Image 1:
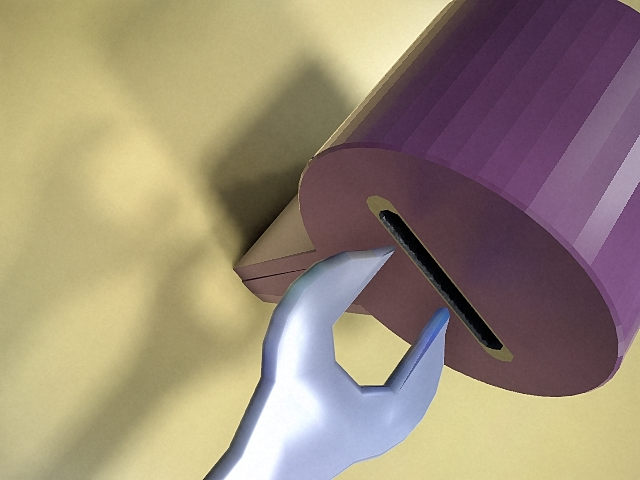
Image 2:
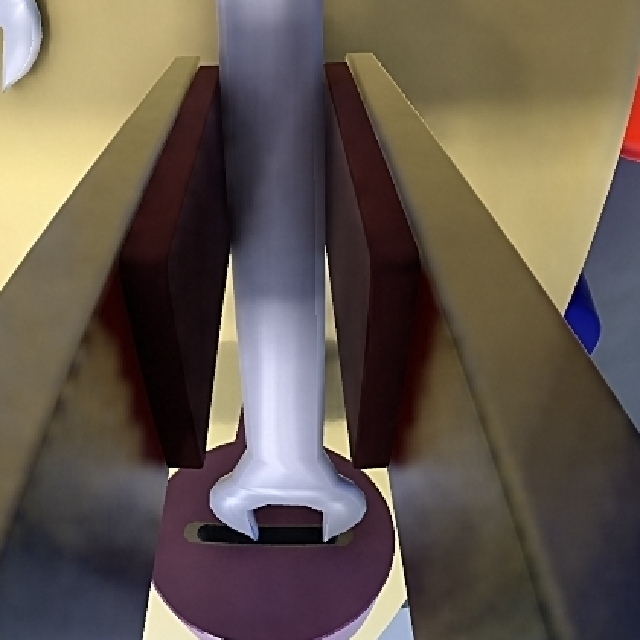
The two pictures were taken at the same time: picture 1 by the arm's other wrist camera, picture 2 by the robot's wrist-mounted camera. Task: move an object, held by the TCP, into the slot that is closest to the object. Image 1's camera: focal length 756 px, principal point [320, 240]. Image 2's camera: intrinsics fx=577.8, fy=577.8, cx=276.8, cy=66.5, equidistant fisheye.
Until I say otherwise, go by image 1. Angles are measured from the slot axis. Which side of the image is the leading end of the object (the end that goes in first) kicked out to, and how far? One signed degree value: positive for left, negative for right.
-3°
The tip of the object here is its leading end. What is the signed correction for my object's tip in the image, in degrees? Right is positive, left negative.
-3°
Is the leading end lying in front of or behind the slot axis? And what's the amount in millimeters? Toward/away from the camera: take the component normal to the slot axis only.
In front, 4.0 mm
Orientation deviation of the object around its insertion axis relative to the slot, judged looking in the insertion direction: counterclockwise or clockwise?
clockwise
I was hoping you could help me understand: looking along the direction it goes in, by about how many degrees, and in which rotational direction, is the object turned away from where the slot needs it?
3° clockwise
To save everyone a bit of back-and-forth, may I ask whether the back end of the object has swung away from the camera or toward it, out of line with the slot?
Away
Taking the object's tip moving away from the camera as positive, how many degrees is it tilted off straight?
-5°
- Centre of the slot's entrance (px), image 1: [442, 283]
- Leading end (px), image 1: [420, 277]
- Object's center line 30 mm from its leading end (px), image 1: [298, 429]
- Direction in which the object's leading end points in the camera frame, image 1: [0.63, -0.71, 0.33]
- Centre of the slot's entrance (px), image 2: [268, 535]
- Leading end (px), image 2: [289, 537]
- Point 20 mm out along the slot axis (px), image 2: [263, 505]
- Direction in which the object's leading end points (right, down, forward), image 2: [0.03, 0.95, 0.31]
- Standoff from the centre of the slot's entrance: 3.5 mm
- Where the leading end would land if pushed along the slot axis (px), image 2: [289, 541]
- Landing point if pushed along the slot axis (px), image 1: [432, 261]
